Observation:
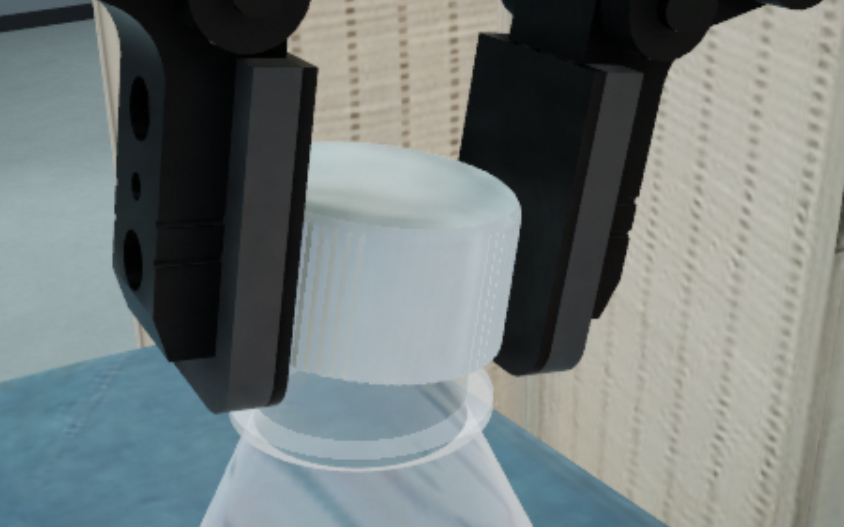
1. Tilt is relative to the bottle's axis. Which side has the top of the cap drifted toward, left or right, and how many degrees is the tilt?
Right, 8°
